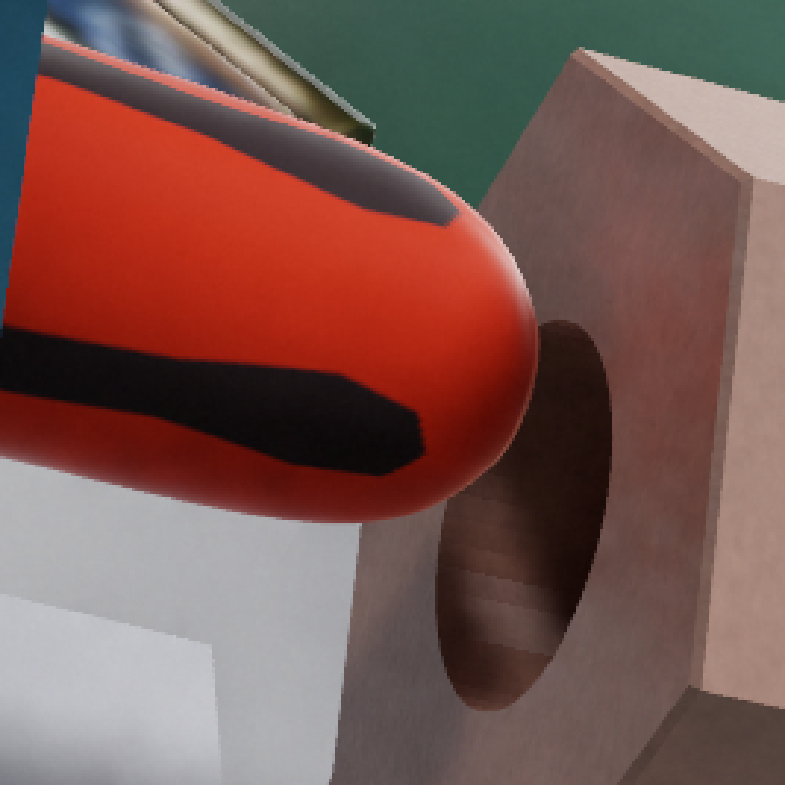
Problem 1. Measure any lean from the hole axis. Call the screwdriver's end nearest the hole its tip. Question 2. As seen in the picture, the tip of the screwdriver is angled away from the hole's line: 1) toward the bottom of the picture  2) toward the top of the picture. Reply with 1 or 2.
1

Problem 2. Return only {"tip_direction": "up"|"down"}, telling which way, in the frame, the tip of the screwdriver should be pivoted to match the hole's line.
{"tip_direction": "up"}

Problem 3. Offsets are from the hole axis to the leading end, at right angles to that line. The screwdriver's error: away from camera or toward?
Toward the camera.

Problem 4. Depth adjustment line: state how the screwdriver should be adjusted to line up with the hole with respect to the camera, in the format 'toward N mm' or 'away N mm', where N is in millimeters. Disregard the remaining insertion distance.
away 1.2 mm

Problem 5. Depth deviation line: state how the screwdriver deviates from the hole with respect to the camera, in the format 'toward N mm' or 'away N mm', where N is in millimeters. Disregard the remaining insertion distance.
toward 1.2 mm

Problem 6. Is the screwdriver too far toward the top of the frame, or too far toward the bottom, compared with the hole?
Too far toward the top

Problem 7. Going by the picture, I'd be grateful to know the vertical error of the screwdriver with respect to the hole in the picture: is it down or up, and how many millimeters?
Up, 8.2 mm

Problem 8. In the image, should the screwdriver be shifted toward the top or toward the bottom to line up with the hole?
Toward the bottom

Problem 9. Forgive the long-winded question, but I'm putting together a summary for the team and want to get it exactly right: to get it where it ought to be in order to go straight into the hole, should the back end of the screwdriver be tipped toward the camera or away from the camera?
Away
